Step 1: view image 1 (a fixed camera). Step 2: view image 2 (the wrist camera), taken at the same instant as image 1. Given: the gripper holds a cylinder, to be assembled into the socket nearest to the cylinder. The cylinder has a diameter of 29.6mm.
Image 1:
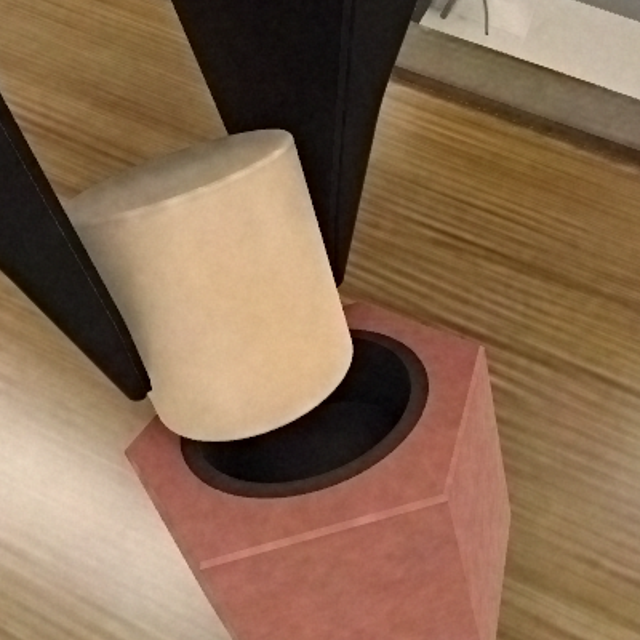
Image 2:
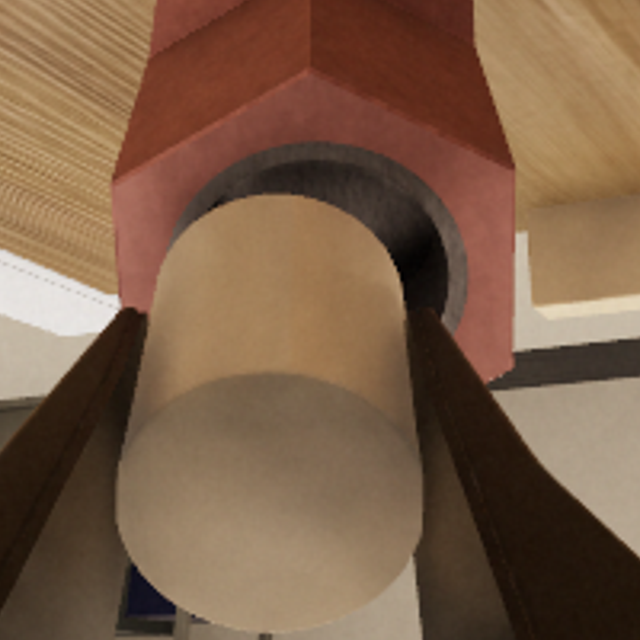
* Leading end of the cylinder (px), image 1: [254, 370]
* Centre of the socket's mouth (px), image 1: [299, 397]
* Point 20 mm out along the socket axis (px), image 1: [258, 282]
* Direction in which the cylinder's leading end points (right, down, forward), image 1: [0.29, 0.85, 0.44]
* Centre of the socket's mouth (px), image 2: [317, 281]
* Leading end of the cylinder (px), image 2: [279, 303]
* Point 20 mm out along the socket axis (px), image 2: [319, 392]
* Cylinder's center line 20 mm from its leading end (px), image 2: [273, 426]
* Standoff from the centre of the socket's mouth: 7.2 mm
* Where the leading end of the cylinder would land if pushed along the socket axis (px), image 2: [281, 268]
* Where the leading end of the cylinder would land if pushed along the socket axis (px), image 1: [269, 408]
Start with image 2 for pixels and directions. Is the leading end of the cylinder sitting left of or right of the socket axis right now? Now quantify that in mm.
Left, 4.5 mm
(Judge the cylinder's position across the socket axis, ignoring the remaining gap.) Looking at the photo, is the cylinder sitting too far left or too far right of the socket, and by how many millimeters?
Too far left, 4.5 mm
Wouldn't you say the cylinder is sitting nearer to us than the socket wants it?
Yes
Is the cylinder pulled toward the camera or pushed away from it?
pulled
